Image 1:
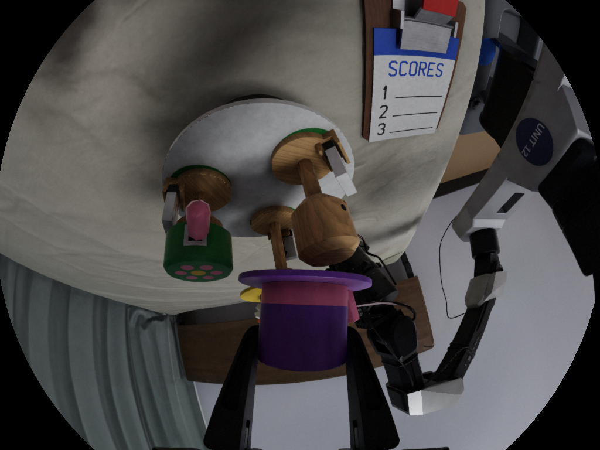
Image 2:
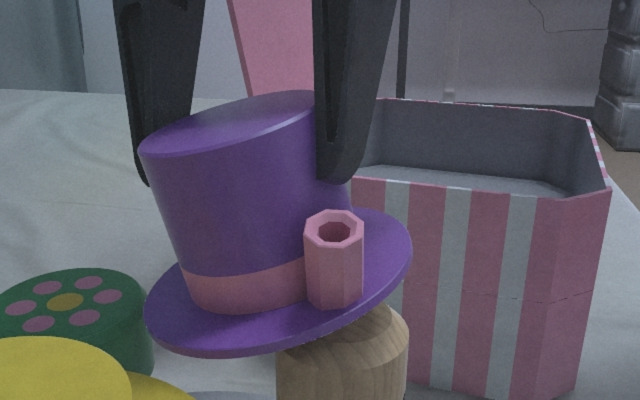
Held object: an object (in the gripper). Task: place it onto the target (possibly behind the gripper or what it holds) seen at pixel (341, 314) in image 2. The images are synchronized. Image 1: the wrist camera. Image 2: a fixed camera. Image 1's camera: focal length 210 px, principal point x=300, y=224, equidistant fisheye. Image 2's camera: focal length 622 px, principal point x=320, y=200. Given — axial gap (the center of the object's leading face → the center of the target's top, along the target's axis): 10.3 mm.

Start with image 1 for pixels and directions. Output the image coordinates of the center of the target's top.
x=331, y=258

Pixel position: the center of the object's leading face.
x=305, y=282

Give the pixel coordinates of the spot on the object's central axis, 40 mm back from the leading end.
x=302, y=350

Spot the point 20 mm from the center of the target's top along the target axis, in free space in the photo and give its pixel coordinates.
x=340, y=290

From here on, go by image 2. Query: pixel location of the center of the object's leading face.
x=278, y=274

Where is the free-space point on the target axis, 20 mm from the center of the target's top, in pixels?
x=343, y=250

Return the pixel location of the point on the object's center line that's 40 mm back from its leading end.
x=237, y=140

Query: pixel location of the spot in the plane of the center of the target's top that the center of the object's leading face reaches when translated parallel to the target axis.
x=279, y=305

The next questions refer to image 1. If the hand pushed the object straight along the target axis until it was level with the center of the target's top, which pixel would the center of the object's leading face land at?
x=301, y=265

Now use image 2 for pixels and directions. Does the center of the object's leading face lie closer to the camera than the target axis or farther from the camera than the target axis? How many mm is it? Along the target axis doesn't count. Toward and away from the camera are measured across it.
farther, 4.5 mm

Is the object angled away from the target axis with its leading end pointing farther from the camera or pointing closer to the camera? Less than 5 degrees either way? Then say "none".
none

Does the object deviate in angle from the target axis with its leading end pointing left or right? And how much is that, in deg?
right, 15 degrees
